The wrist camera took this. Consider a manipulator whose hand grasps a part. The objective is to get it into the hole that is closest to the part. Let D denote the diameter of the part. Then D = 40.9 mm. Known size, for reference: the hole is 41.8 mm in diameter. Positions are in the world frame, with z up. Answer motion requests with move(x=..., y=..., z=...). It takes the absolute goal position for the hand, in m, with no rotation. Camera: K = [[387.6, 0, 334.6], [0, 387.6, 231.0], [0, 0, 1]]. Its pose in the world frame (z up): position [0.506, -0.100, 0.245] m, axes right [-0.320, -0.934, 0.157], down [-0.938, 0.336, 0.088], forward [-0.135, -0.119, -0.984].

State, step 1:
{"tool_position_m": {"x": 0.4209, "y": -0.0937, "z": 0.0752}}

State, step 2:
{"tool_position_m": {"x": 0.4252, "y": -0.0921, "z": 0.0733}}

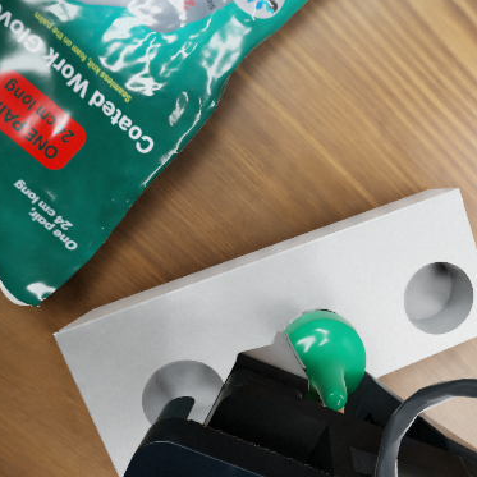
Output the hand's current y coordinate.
-0.0921 m
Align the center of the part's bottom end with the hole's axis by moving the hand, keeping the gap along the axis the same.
move(x=0.4191, y=-0.0915, z=0.0733)
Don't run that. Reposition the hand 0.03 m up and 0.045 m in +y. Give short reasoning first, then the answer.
Now at {"x": 0.4252, "y": -0.0921, "z": 0.0733}
Move by {"x": 0.0000, "y": 0.0450, "z": 0.0300}
x: 0.4252 + 0.0000 = 0.4252
y: -0.0921 + 0.0450 = -0.0471
z: 0.0733 + 0.0300 = 0.1033
=> move(x=0.4252, y=-0.0471, z=0.1033)
